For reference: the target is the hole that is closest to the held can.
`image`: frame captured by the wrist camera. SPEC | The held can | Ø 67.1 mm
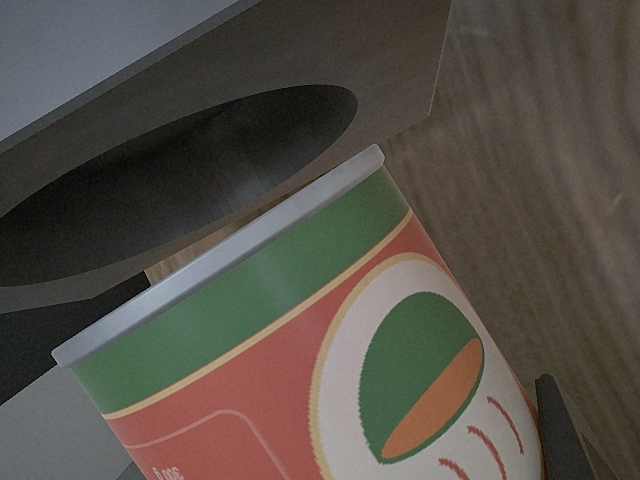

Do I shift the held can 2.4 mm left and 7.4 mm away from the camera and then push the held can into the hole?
Not yet. That move goes the wrong way. Swing the held can's tail end 7° left and 8° toward the camera, pivoting on its leading end. Shift the held can 2.4 mm left and 7.4 mm toward the camera. Then guide it straight in.
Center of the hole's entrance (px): (182, 196)
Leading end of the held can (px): (220, 242)
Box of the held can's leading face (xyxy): [49, 143, 374, 352]
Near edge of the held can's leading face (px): (226, 237)
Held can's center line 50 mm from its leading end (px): (365, 460)
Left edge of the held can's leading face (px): (58, 347)
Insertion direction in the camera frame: [-0.46, -0.89, 0.07]
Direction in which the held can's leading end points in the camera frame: [-0.54, -0.84, -0.08]
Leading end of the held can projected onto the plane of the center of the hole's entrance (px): (199, 199)
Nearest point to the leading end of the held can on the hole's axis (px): (205, 242)
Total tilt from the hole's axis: 11°
